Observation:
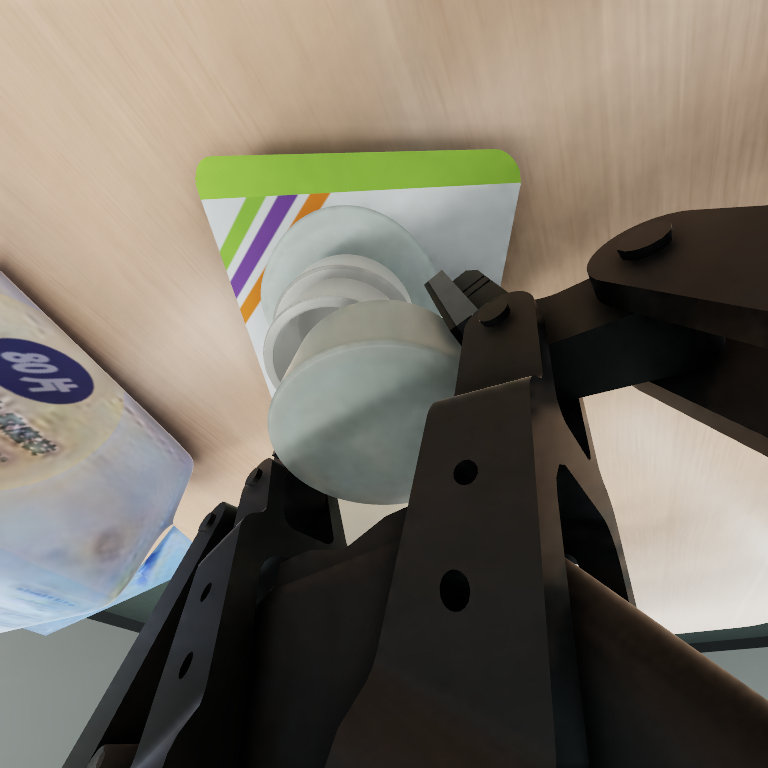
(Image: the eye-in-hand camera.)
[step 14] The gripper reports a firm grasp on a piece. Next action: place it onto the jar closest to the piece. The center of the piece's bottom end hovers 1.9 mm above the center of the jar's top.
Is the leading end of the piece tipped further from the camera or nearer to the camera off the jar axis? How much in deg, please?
nearer, 1°
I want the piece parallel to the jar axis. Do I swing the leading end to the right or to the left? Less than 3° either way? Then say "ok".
ok
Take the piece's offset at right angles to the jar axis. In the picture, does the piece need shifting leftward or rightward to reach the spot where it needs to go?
It needs shifting leftward.
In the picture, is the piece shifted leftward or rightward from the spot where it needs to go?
It's shifted rightward.
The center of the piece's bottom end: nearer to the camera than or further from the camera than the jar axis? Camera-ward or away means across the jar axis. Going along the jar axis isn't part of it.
further
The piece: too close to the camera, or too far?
Too far
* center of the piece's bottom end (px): (383, 386)
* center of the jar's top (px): (337, 369)
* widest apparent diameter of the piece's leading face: 178 px
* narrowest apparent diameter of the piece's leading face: 146 px
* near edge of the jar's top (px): (344, 296)
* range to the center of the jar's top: 8.2 cm
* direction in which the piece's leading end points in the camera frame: [0.00, -0.58, 0.81]
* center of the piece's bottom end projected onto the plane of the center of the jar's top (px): (383, 382)
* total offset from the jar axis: 14.6 mm
